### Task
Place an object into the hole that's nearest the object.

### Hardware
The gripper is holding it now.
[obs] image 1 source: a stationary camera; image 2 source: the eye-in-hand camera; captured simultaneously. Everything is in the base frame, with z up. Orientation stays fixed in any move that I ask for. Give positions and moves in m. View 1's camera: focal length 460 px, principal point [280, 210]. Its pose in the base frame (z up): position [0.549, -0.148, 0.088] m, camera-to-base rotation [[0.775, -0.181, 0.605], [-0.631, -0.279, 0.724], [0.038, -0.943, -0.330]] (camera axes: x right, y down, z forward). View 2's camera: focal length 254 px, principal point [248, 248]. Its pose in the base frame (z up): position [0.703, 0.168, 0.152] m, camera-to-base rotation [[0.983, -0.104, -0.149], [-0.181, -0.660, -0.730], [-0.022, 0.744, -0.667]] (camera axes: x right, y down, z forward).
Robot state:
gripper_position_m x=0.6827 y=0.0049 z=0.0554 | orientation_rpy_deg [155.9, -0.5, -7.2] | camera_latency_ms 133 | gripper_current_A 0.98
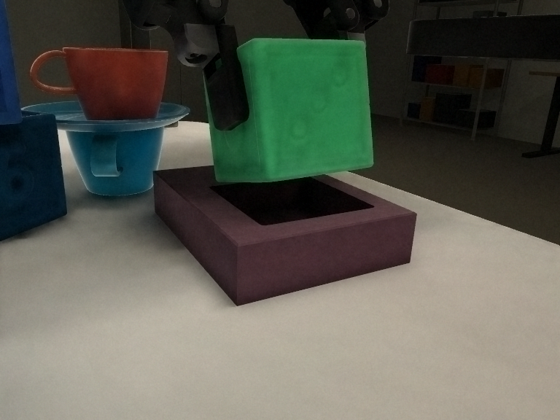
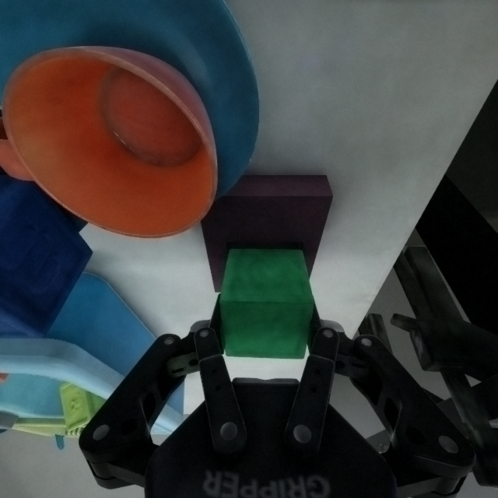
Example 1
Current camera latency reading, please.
133 ms

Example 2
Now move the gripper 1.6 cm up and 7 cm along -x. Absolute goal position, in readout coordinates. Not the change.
x=0.6127 y=0.0049 z=0.0714
